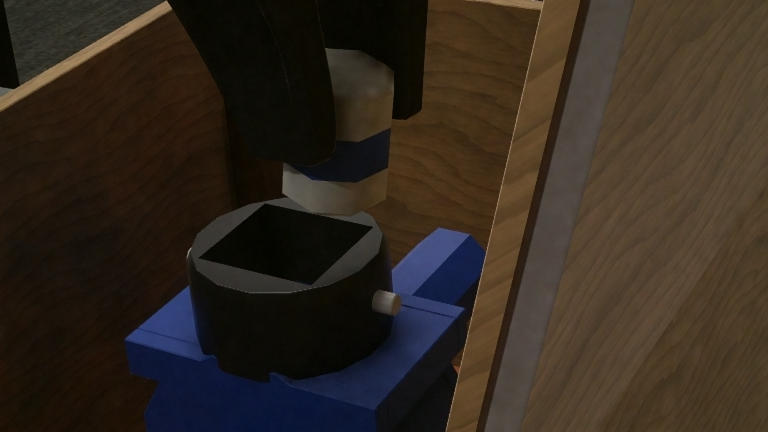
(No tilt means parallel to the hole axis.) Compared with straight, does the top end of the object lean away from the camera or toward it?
toward
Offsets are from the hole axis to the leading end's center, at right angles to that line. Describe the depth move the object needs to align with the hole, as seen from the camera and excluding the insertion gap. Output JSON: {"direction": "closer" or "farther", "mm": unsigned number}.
{"direction": "farther", "mm": 12.3}
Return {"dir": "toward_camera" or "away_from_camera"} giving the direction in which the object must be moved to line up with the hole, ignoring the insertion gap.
{"dir": "away_from_camera"}
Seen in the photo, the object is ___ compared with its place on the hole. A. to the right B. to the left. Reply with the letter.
A
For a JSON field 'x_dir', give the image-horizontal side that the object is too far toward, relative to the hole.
right
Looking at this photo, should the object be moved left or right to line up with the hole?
It should be moved left.
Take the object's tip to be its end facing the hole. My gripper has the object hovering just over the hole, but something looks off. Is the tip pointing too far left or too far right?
Too far left.
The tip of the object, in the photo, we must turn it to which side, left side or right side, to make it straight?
right
